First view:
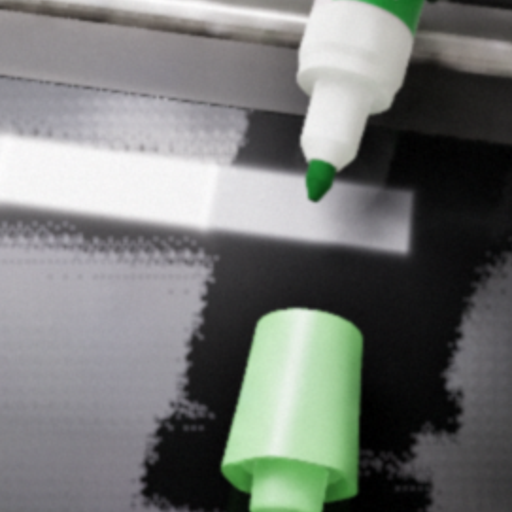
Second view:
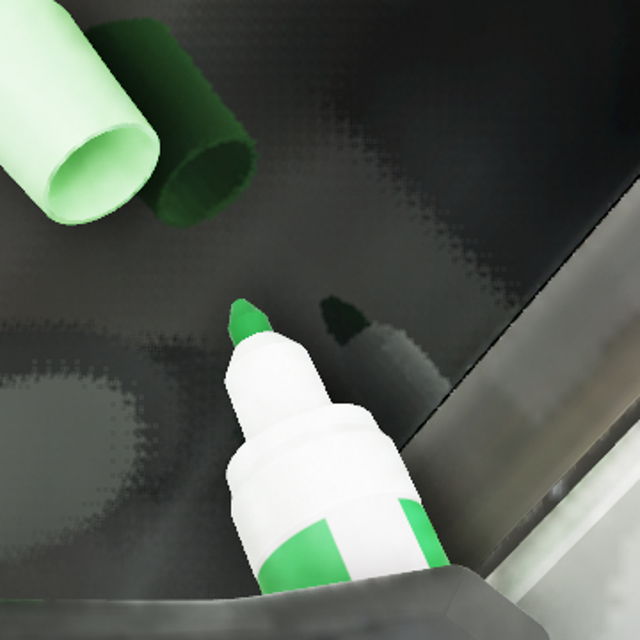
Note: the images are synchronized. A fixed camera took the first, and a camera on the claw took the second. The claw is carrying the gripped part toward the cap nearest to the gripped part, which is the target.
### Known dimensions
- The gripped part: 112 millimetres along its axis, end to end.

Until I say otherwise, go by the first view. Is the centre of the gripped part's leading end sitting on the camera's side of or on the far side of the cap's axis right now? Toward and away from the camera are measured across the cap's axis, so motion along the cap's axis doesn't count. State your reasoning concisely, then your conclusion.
The first view: leading end at (313,200), cap at (309,334)
The second view: leading end at (238,302), cap at (102,174)
Let g be the gap along the axis, d the offset away from the first view's camera, and s the offset to the right in the first view
s ≈ -2.2 mm
In the first view it looks 20.9 mm out along the axis: 0.9 g - 0.44 d = 20.9
In the second view it looks 19.7 mm out along the axis: 0.83 g + 0.47 d + 0.3 s = 19.7
Solving: g = 23.8 mm, d = 1.2 mm
So: far side
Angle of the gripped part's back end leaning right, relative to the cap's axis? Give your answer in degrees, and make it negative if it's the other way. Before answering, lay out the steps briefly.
Leading end at (313,200)
30 mm back along its center line: (361,31)
If it were straight, that would be at (334,52)
The difference has a component of 23.6 px right
At about 6.02 px/mm, that's 23.6 / 6.02 = 3.9 mm
Its back end leans asin(3.9 / 30) = 7° that way, so its leading end points left
So: 7
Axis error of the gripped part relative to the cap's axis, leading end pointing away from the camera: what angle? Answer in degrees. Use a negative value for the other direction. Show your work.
Leading end at (313,200)
30 mm back along its center line: (361,31)
If it were straight, that would be at (334,52)
The difference has a component of 31.1 px towards the camera
At about 4.12 px/mm, that's 31.1 / 4.12 = 7.5 mm
Its back end leans asin(7.5 / 30) = 14° that way, so its leading end points away from the camera
So: 14
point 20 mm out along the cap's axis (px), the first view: (324,219)
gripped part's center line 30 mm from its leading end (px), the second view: (341,543)
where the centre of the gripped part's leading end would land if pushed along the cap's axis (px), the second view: (119,160)
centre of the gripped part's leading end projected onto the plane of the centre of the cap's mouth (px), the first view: (294,335)
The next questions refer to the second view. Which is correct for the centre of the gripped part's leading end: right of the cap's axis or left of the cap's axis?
right
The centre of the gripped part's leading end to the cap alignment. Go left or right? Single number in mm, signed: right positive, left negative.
-2.5
